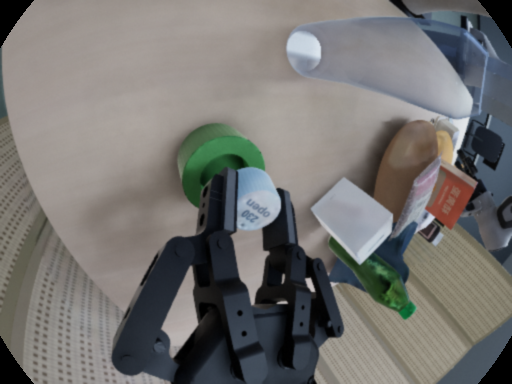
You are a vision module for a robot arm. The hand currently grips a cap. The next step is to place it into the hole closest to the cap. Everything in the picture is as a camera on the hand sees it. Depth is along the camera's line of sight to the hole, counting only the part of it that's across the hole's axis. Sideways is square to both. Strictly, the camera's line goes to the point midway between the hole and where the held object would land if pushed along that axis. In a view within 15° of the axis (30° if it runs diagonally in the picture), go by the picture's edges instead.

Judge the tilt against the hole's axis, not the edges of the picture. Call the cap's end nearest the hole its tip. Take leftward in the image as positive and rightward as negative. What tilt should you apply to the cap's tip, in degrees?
9.8°
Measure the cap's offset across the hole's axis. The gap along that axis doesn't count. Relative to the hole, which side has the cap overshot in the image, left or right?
Right
